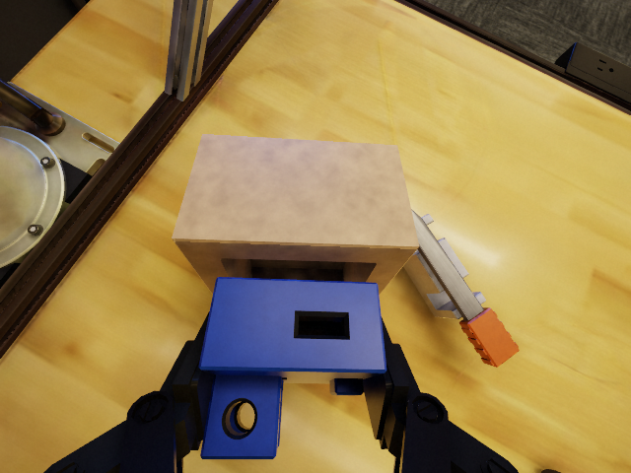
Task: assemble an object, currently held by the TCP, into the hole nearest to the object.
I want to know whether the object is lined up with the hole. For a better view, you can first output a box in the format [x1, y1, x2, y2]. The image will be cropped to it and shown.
[150, 110, 510, 470]
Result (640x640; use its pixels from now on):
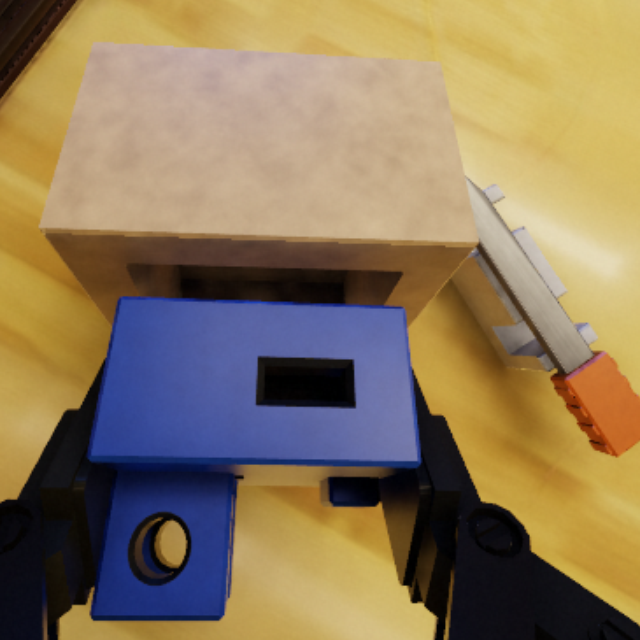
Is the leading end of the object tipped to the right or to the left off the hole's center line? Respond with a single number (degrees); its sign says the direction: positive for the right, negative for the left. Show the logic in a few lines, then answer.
Leading end at (261, 351)
50 mm back along its center line: (252, 564)
If it were straight, that would be at (255, 564)
The difference has a component of 3.0 px to the left
At about 4.33 px/mm, that's 3.0 / 4.33 = 0.7 mm
Its back end leans asin(0.7 / 50) = 1° that way, so its leading end points to the right
Final answer: +1
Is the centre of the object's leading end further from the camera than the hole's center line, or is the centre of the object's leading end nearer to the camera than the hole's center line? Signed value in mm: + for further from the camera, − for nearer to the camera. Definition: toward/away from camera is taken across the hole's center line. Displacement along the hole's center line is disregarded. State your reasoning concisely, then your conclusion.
Leading end at (261, 351), hole at (263, 325)
Gap along the axis ≈ 10.5 mm
Pushed straight in, it lands at (262, 315)
Its miss has a component of 9.9 px nearer to the camera
Scale that way ≈ 1.14 px/mm
Offset = 9.9 / 1.14 = 8.7 mm
Final answer: -8.7
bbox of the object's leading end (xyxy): [117, 294, 406, 384]
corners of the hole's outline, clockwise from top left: (123, 263), (404, 271), (347, 363), (171, 360)
